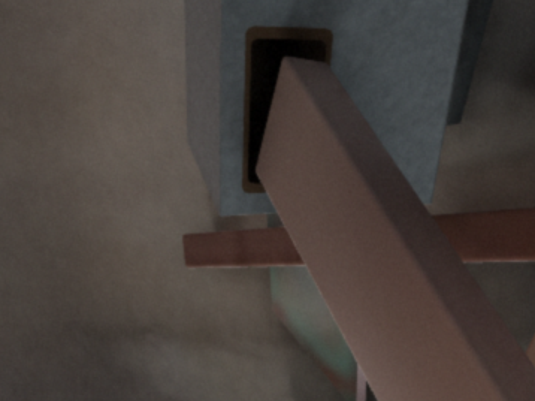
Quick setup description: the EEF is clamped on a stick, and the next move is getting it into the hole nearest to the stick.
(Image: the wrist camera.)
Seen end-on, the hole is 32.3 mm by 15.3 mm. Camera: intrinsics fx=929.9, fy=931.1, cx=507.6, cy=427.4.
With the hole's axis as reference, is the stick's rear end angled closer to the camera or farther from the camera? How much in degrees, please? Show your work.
Leading end at [291, 119]
50 mm back along its center line: [379, 266]
If it were straight, that would be at [371, 259]
The difference has a component of 10.6 px farther from the camera
At about 4.27 px/mm, that's 10.6 / 4.27 = 2.5 mm
Its rear end leans asin(2.5 / 50) = 3° that way, so its leading end points closer to the camera
Answer: farther, 3 degrees
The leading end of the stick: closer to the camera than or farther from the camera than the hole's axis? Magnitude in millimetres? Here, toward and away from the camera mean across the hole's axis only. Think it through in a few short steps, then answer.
Leading end at [291, 119], hole at [285, 114]
Gap along the axis ≈ 2.6 mm
Pushed straight in, it lands at [287, 113]
Its miss has a component of 0.1 px closer to the camera
Scale that way ≈ 4.34 px/mm
Offset = 0.1 / 4.34 = 0.0 mm
Answer: 0.0 mm
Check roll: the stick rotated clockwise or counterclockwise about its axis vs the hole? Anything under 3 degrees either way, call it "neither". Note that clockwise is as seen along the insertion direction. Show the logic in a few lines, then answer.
Across its leading end, its midline runs from [268, 116] to [313, 122]
Matched to the hole, that would run from [267, 120] to [314, 119]
So it's rolled about 10° clockwise
Answer: clockwise
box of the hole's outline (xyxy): [247, 38, 327, 183]
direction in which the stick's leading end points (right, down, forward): [-0.45, -0.71, 0.54]
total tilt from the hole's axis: 3 degrees
